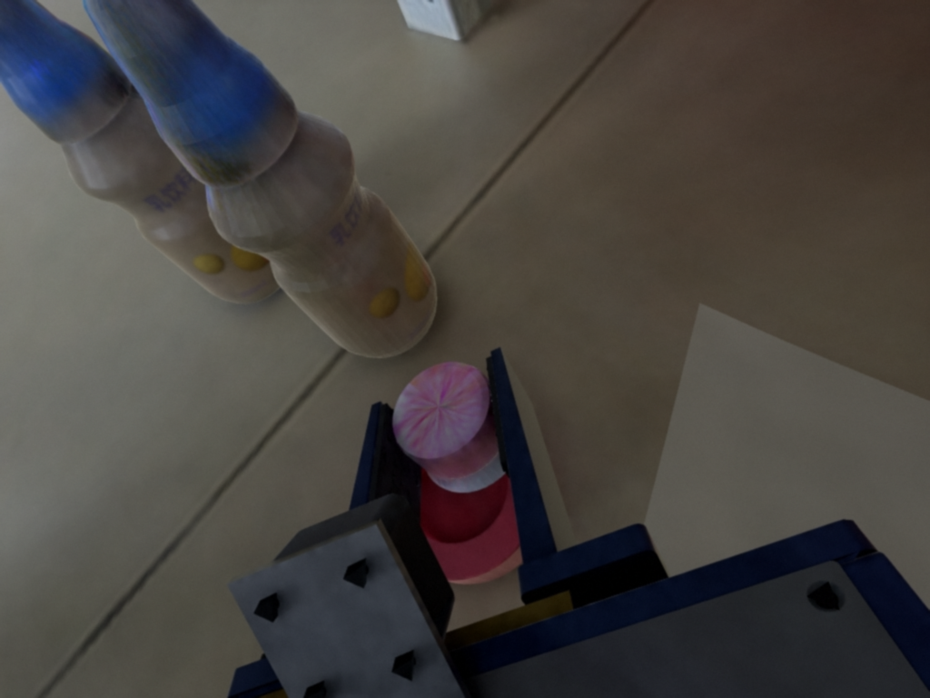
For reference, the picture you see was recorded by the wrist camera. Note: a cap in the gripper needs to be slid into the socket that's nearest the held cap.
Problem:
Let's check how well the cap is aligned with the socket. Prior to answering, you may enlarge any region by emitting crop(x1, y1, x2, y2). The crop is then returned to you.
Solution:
crop(350, 250, 680, 580)
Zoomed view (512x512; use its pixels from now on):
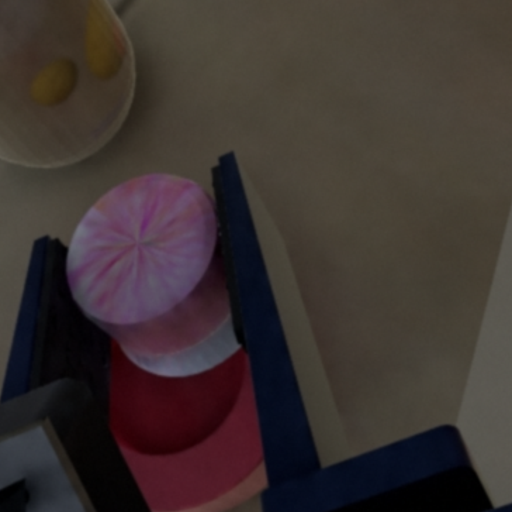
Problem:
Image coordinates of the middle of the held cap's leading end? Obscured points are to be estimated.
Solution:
(187, 293)
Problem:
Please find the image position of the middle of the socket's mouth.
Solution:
(161, 365)
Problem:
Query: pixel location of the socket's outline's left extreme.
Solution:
(81, 370)
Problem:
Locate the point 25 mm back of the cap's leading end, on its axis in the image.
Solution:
(138, 243)
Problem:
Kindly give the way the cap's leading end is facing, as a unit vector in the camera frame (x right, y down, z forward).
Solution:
[0.41, 0.53, 0.75]
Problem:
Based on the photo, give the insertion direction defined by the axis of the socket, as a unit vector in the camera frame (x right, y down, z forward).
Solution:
[0.31, 0.42, 0.85]
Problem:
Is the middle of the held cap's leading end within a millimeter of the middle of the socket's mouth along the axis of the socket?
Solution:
no
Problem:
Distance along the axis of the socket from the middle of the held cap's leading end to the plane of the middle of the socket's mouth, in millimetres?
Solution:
17.5 mm
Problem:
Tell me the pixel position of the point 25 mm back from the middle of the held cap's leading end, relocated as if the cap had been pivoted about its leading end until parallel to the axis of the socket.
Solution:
(150, 258)
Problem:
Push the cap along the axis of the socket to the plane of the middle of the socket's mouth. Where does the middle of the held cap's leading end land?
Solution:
(208, 313)
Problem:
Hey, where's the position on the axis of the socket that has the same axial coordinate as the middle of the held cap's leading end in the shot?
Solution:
(136, 348)
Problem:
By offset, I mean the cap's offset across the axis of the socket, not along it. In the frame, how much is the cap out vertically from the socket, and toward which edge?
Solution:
11.6 mm, toward the top edge
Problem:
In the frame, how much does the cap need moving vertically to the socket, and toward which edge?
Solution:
11.6 mm, toward the bottom edge
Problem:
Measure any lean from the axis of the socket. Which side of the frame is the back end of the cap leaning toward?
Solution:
Left
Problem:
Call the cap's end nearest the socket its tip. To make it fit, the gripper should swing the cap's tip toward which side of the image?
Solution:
Left
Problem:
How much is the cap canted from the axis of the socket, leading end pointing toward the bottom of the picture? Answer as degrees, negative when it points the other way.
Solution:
8
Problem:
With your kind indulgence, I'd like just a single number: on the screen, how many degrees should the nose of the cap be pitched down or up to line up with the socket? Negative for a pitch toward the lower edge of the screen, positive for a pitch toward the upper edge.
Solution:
+8°
